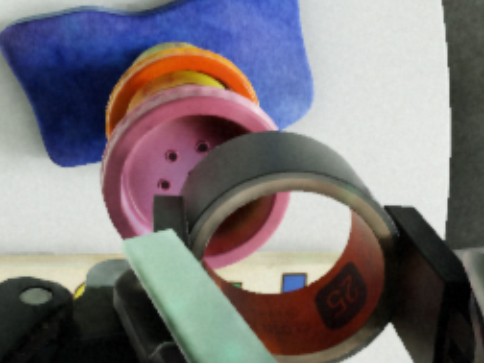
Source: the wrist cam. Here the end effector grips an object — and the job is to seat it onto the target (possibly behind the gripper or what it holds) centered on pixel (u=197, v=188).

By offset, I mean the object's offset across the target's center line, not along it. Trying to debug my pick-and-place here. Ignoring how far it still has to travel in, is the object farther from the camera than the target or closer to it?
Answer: Farther
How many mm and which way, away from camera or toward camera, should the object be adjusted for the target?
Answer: 6.7 mm toward the camera.
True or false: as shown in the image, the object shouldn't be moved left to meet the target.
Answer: False
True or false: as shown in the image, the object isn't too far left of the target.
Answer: True
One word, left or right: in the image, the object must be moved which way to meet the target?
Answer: left
